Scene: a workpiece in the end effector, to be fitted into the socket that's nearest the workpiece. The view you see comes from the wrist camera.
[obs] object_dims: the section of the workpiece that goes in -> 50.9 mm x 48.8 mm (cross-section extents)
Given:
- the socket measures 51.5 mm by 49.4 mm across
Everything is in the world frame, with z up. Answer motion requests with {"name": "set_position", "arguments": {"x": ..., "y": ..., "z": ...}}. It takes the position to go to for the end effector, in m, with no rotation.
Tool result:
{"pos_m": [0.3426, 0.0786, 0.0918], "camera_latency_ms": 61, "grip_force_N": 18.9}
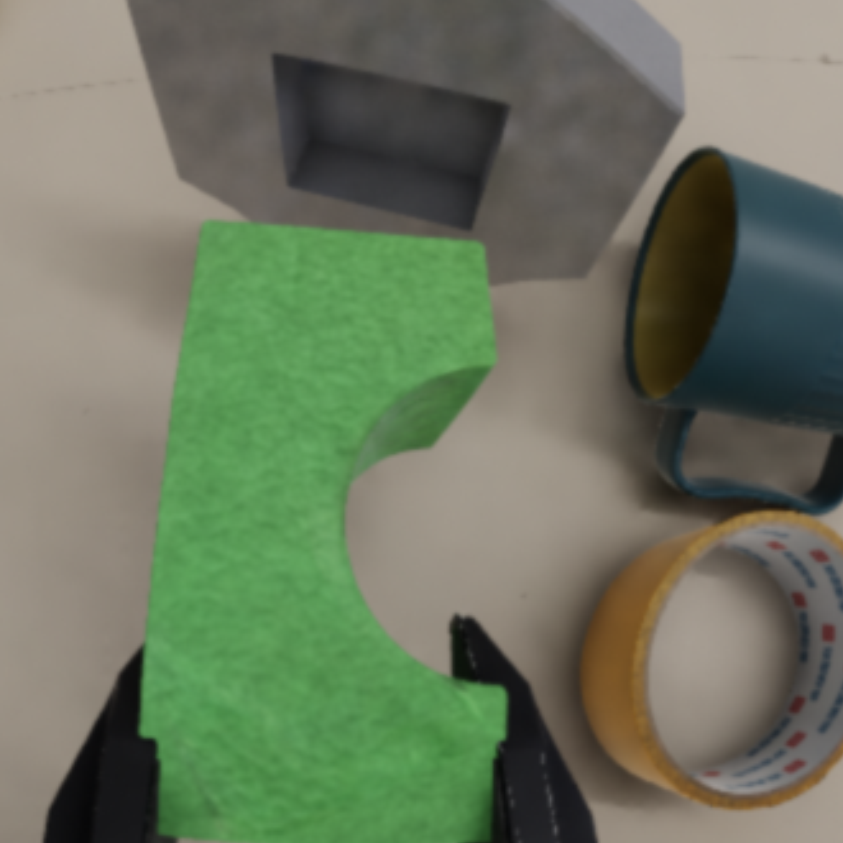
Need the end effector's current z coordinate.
0.0918
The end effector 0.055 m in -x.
{"name": "set_position", "arguments": {"x": 0.2876, "y": 0.0786, "z": 0.0918}}
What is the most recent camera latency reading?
61 ms
